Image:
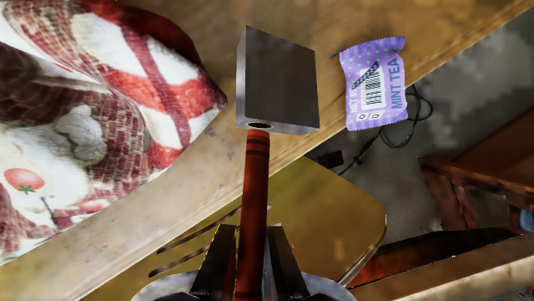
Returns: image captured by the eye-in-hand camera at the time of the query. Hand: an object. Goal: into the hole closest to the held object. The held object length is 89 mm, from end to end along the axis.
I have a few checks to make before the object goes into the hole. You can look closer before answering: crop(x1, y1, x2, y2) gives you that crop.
crop(180, 110, 310, 240)
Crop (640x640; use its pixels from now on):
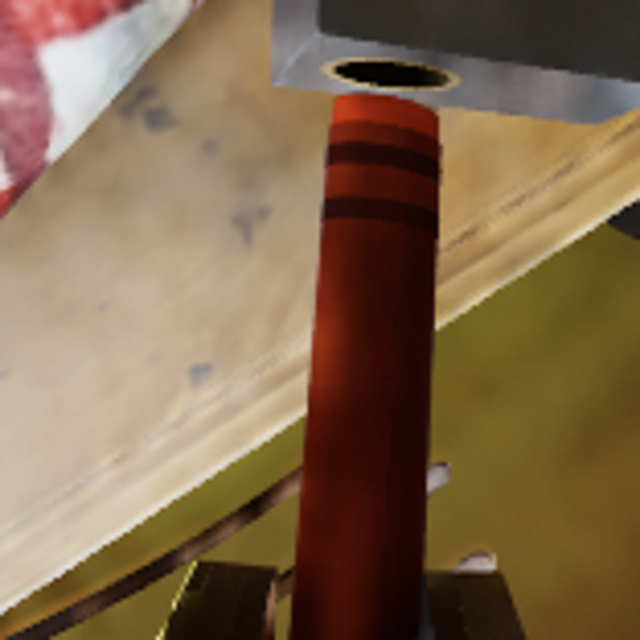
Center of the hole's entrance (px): [392, 75]
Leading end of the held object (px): [388, 106]
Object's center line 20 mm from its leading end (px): [376, 308]
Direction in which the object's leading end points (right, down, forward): [0.04, -0.96, 0.27]
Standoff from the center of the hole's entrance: 4.2 mm
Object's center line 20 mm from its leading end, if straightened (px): [388, 310]
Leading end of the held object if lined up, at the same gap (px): [393, 115]
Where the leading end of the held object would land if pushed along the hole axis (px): [388, 65]
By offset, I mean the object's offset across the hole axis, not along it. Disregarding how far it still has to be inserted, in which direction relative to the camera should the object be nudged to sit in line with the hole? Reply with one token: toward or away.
away
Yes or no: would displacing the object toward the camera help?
No
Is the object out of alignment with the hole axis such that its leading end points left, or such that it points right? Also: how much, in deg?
Right, 3.4°
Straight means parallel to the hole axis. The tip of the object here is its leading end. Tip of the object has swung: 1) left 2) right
2
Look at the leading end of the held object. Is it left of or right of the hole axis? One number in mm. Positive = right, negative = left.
-0.5
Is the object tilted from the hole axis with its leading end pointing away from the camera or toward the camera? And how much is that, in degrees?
Away, 4.8°
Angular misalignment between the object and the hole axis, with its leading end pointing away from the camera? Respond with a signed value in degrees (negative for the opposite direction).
4.8
